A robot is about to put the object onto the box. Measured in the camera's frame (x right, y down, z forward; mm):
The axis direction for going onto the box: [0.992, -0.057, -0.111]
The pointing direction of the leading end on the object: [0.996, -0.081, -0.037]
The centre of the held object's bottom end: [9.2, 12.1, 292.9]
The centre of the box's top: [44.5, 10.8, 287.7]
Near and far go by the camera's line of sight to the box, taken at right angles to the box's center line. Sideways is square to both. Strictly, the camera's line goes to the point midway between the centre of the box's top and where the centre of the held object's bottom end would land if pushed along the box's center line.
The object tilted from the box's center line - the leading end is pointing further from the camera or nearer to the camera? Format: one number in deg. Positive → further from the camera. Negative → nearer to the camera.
+4
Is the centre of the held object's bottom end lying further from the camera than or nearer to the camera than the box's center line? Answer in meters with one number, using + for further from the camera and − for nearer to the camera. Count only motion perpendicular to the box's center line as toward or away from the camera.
+0.0012
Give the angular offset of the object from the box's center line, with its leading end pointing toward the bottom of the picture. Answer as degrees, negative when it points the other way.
-2
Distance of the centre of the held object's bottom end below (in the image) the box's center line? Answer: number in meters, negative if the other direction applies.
-0.0008
